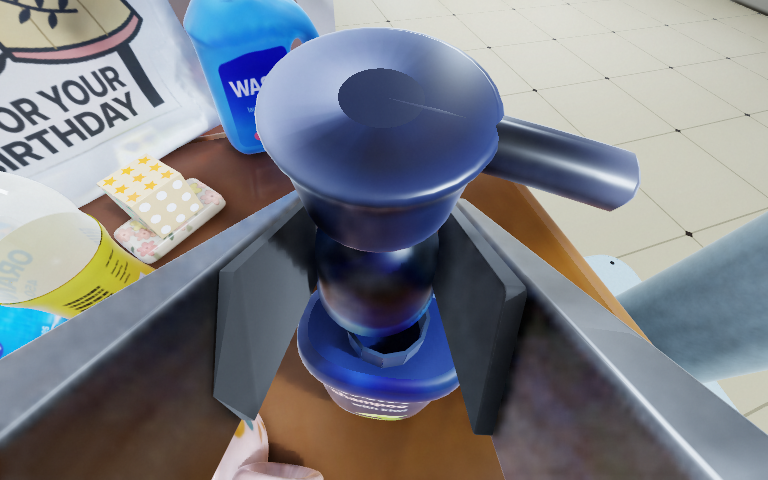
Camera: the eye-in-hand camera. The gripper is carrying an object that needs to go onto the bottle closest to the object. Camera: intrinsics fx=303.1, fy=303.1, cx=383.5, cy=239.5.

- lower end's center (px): (376, 275)
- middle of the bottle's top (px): (387, 313)
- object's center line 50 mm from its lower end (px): (378, 192)
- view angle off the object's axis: 19.8 deg
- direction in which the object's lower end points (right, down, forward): [-0.03, 0.45, 0.89]
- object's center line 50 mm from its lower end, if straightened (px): (381, 169)
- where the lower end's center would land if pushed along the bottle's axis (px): (375, 292)
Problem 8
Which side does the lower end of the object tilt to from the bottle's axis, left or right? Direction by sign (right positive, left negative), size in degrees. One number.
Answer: 0.0
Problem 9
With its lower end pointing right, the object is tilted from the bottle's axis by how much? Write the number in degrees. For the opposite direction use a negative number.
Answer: 0.0
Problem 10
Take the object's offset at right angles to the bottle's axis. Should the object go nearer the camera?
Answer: Yes
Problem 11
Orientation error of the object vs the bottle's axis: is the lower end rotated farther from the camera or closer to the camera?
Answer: farther
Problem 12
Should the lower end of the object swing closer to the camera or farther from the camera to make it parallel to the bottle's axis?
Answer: closer
